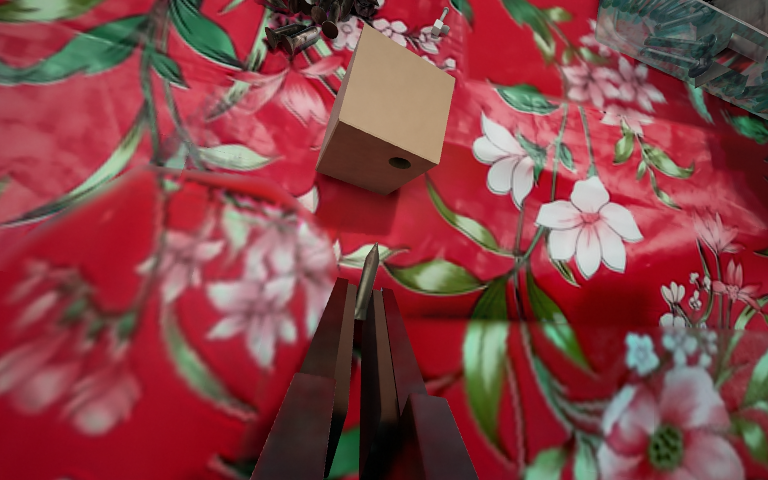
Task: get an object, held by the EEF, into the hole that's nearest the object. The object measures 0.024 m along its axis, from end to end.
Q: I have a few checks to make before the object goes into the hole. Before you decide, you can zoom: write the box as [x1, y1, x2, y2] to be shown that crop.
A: [280, 110, 550, 380]
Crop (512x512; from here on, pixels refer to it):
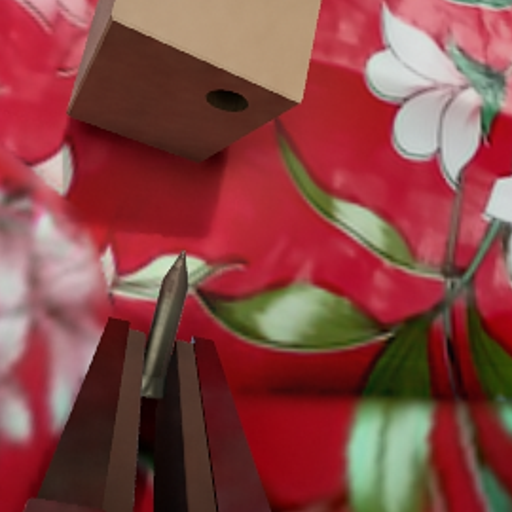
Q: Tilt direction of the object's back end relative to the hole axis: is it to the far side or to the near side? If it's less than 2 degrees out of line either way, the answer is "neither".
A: far side
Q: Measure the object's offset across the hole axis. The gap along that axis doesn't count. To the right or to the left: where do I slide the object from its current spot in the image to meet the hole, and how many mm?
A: To the right, 2 mm
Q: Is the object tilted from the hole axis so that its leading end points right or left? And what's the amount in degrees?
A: 2 degrees right
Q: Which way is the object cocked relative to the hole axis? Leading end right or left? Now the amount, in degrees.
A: 2 degrees right
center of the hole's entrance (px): (226, 101)
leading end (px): (183, 250)
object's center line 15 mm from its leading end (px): (161, 336)
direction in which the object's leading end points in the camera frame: [0.25, -0.97, -0.05]
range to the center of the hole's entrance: 9.0 cm
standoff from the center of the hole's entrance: 28 mm
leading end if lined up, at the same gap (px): (193, 252)
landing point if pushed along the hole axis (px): (217, 100)
